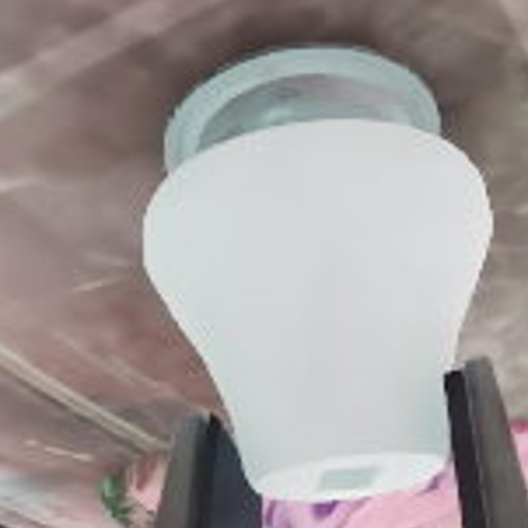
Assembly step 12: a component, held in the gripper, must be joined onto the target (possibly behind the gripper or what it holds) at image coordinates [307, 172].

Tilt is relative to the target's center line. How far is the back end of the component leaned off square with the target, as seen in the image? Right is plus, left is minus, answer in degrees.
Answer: -2°
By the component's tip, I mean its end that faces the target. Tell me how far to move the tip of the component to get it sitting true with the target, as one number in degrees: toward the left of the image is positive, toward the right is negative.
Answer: 2°
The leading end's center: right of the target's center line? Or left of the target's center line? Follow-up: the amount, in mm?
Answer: 0 mm
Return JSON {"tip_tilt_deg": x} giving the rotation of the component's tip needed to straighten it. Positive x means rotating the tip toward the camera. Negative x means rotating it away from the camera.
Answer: {"tip_tilt_deg": -7}
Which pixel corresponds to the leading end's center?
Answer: (315, 215)
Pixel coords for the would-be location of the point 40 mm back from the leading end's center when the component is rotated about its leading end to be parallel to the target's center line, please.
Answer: (351, 423)
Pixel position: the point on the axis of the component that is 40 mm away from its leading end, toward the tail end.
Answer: (344, 436)
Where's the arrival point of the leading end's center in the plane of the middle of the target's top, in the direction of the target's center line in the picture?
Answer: (307, 172)
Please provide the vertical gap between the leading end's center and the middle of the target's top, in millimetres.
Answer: 10 mm
